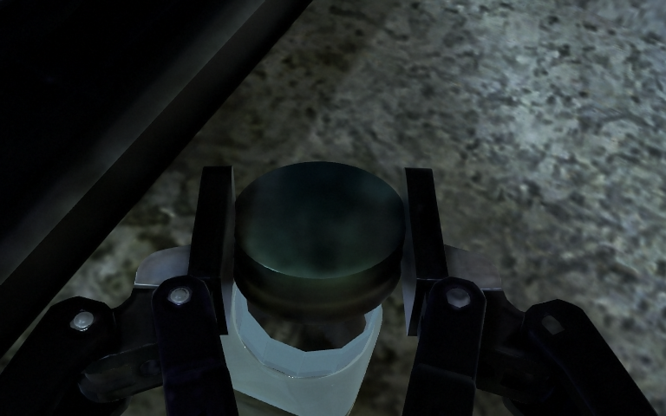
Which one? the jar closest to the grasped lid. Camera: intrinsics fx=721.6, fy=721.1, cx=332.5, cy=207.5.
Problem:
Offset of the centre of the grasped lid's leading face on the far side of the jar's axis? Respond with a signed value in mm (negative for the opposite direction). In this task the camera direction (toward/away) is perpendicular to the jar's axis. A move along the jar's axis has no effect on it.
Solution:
2.9

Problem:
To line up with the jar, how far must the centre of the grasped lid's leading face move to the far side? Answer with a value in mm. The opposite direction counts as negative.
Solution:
-2.9

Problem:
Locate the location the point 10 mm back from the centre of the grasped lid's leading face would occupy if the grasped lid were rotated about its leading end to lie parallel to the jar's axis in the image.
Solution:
(324, 236)

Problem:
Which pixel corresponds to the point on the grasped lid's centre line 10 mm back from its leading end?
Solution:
(317, 230)

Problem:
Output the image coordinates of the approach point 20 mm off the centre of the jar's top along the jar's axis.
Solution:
(324, 248)

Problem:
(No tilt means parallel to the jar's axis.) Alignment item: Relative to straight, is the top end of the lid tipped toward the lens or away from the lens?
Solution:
The top end is tipped 9° away from the lens.

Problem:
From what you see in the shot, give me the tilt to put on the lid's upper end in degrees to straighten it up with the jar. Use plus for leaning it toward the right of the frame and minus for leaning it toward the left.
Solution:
12°

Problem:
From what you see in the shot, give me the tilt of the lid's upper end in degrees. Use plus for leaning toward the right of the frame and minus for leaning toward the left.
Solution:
-12°

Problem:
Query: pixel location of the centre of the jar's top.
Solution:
(310, 290)

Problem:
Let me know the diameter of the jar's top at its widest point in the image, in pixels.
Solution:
144

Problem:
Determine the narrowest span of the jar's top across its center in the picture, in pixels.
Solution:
121

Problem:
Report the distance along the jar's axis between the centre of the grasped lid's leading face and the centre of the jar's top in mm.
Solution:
10.8 mm

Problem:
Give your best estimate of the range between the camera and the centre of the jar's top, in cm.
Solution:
19.5 cm

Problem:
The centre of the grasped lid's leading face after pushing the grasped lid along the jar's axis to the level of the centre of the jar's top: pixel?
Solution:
(310, 281)
